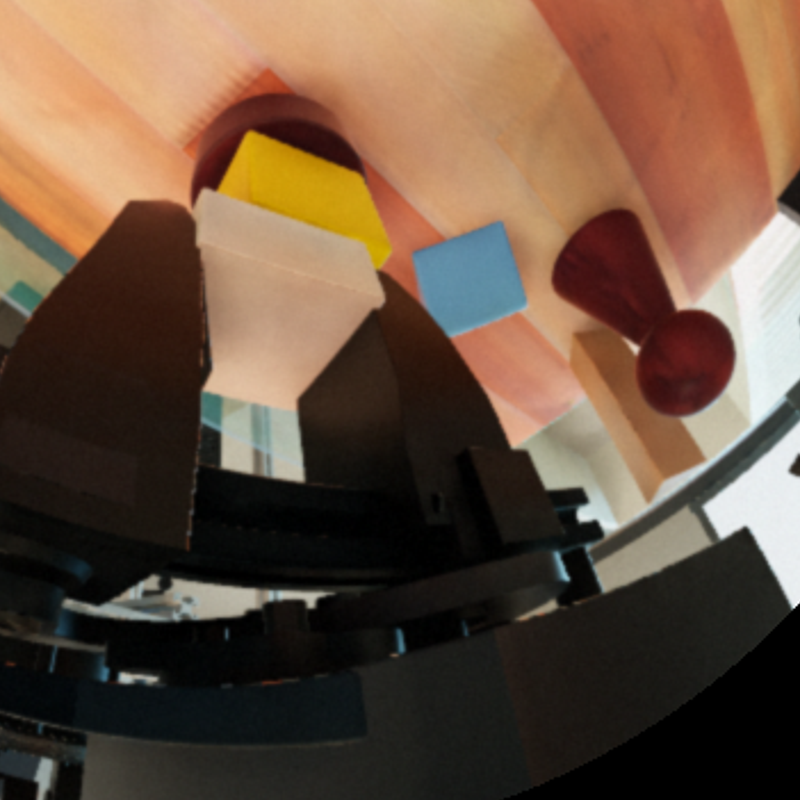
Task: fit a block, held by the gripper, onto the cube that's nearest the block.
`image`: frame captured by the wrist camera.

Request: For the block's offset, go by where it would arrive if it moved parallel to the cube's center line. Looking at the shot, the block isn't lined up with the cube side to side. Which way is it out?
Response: Left

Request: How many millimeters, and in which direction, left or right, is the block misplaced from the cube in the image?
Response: 6.6 mm, left

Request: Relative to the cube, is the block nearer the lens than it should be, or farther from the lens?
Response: Nearer
